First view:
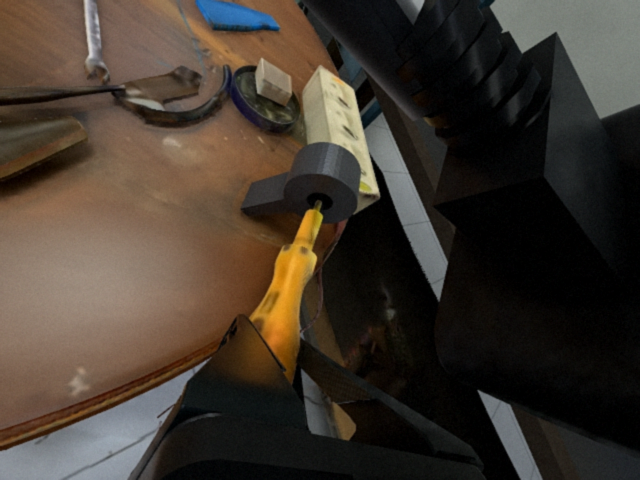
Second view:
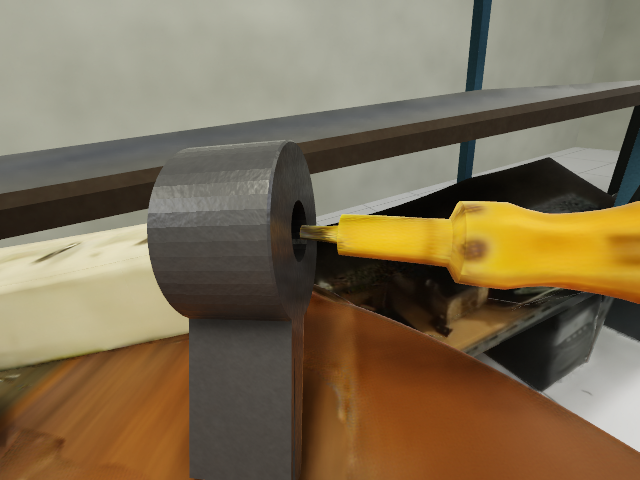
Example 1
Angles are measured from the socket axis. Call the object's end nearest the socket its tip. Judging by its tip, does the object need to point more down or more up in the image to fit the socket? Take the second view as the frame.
down

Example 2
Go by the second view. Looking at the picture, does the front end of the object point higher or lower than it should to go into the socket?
higher

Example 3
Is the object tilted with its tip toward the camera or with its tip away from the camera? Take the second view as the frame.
It's tilted 3° with its tip away from the camera.

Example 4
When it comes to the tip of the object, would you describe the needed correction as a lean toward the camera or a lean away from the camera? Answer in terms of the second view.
Toward

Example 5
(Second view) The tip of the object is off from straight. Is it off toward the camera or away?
away
